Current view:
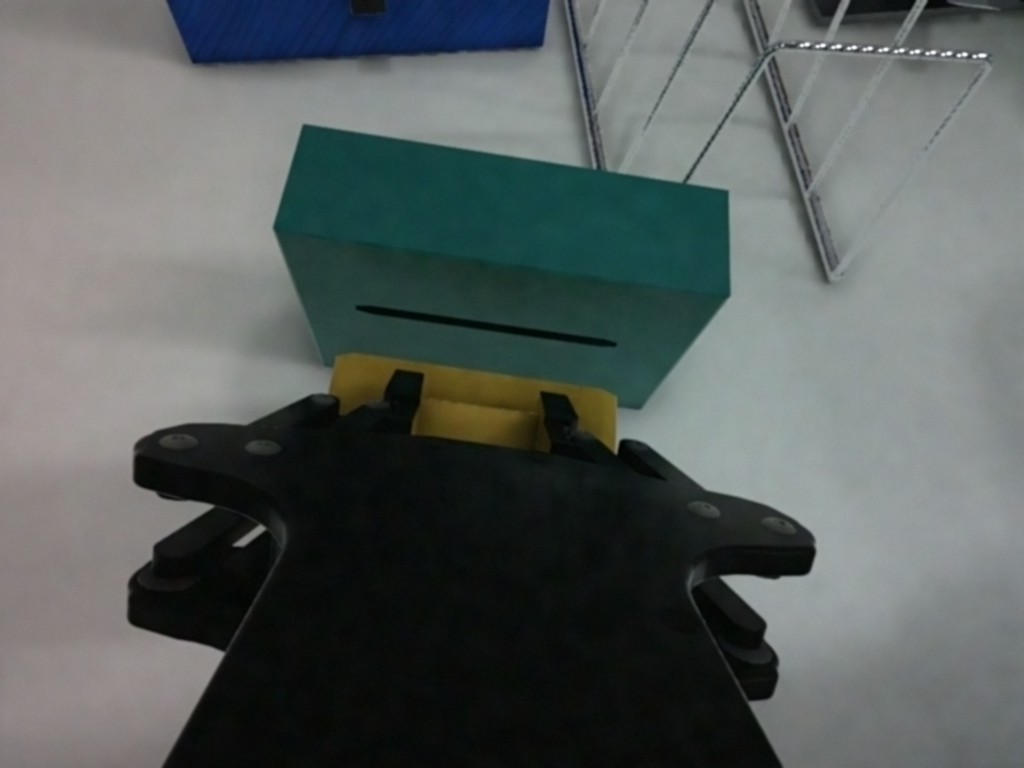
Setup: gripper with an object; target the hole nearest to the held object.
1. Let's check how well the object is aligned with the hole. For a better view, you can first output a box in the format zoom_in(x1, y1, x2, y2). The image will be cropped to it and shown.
zoom_in(200, 20, 740, 560)
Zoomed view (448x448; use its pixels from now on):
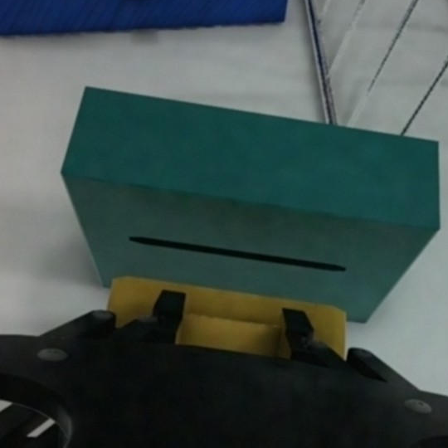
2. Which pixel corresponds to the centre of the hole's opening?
(238, 254)
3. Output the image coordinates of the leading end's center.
(231, 294)
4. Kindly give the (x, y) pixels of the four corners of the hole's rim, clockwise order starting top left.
(128, 235), (347, 266), (344, 272), (129, 242)
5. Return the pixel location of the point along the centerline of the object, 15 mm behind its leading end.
(226, 338)
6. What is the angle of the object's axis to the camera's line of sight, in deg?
62°
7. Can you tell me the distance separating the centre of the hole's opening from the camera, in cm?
19.1 cm
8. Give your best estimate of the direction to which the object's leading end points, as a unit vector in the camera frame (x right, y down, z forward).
[0.09, -0.88, 0.46]
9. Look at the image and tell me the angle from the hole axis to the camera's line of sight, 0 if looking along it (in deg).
63°
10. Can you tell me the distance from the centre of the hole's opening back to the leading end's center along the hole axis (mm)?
17.6 mm
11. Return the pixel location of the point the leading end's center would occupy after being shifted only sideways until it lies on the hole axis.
(231, 303)
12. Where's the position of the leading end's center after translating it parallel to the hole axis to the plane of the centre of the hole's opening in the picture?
(238, 243)
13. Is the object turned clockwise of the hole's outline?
Yes.
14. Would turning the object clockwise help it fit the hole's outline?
No.
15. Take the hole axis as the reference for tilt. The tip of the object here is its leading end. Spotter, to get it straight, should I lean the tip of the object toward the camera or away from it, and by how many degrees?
Toward the camera, 5°
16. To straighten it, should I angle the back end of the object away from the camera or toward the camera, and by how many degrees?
Away from the camera, 5 degrees
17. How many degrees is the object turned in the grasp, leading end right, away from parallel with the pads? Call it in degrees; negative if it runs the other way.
0
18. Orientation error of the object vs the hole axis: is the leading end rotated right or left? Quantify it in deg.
left, 1°
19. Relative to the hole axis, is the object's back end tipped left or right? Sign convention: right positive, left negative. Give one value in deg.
1
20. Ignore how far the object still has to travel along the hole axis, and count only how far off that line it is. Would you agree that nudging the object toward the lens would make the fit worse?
Yes
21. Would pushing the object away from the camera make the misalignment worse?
No
